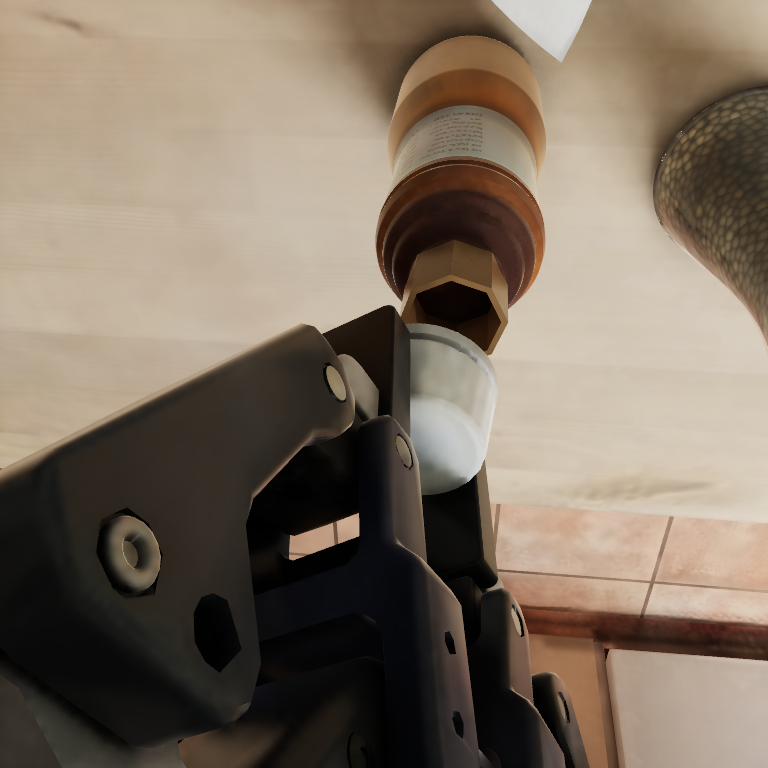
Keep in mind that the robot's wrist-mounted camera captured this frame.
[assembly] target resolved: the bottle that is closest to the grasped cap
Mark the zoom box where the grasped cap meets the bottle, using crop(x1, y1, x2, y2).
crop(290, 180, 600, 490)
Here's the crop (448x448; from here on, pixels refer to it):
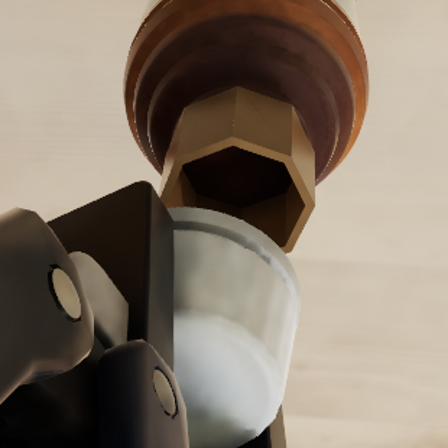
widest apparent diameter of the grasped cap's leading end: 213 px
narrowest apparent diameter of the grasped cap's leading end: 158 px
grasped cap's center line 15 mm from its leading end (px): [178, 364]
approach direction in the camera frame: [0.12, -0.61, 0.79]
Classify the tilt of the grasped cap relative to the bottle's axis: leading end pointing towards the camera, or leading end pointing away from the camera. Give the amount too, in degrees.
towards, 3 degrees
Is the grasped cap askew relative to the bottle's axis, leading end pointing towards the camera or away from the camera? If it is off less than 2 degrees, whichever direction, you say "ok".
towards
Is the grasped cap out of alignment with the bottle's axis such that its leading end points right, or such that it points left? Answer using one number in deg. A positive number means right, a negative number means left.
3
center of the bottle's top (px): [234, 206]
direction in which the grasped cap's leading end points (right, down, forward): [0.17, -0.65, 0.74]
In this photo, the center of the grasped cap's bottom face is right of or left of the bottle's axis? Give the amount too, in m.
left, 0.005 m
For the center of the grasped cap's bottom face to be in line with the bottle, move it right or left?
right
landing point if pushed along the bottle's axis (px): [204, 205]
